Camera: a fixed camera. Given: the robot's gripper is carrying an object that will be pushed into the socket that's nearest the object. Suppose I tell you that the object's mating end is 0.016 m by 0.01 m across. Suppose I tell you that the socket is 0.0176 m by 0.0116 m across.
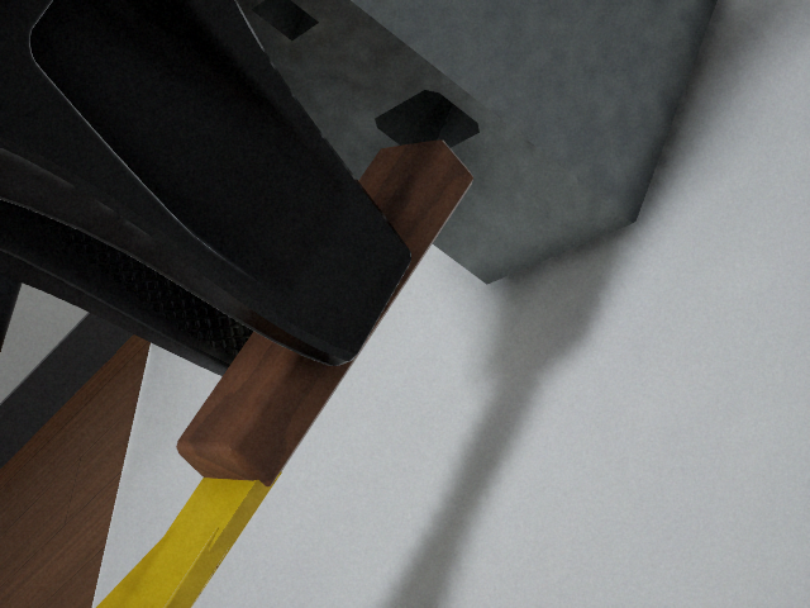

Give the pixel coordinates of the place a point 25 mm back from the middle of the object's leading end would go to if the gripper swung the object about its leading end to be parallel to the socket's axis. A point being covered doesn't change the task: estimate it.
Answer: (374, 286)
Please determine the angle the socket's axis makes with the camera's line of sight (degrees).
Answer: 56
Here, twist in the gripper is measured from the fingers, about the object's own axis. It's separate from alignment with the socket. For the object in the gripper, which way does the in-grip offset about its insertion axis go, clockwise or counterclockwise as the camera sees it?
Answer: clockwise
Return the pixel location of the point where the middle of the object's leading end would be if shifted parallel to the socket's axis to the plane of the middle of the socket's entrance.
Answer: (444, 127)
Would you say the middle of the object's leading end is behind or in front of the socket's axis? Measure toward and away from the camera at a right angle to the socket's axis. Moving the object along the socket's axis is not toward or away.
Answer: In front
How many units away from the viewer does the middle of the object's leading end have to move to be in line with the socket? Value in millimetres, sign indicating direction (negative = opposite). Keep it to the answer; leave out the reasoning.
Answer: +1.5
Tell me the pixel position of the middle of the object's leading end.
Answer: (430, 159)
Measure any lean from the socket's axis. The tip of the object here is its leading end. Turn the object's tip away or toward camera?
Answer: away
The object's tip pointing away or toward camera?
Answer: toward
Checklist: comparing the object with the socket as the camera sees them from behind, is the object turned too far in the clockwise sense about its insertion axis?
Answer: Yes
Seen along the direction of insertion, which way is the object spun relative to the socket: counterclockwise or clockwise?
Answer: It's spun clockwise.
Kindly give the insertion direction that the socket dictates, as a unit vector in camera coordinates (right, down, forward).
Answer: [0.34, -0.80, 0.49]
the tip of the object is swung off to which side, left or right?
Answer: right
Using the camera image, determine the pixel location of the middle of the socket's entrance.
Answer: (426, 125)
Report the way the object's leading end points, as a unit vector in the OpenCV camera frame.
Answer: [0.50, -0.75, 0.43]
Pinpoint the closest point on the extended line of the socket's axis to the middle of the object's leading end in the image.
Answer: (412, 157)
